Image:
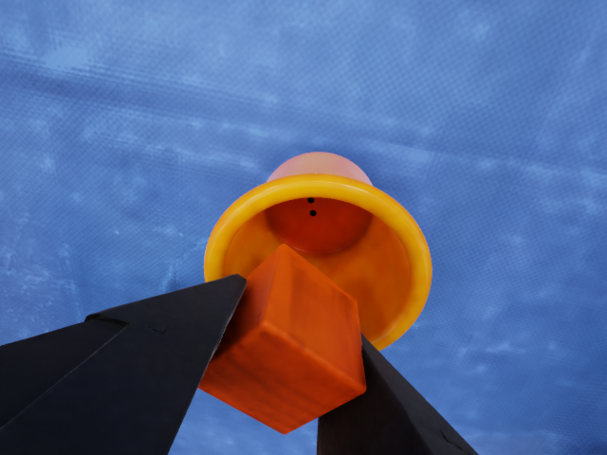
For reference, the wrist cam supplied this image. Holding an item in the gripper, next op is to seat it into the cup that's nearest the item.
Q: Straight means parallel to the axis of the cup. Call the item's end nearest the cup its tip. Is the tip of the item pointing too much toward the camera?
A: Yes

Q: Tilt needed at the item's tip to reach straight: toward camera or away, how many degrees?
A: Away, 3.7°

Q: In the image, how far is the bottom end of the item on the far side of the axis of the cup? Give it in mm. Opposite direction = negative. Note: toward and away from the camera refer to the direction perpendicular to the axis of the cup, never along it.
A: 3

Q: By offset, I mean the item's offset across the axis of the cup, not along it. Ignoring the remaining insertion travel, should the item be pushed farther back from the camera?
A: No.

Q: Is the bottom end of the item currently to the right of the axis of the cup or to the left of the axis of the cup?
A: Left

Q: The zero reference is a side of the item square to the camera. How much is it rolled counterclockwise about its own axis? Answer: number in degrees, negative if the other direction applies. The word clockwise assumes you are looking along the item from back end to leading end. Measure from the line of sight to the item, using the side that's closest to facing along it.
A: -33.7
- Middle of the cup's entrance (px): x=316, y=287
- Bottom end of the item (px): x=290, y=297
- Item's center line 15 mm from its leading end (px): x=282, y=344
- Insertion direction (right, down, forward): [0.08, -0.43, 0.90]
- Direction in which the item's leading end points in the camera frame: [0.07, -0.49, 0.87]
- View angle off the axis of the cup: 37.0 deg
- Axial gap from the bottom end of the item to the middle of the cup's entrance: 1 mm
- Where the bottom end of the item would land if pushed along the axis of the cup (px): x=291, y=294
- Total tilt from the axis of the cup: 3.7 deg
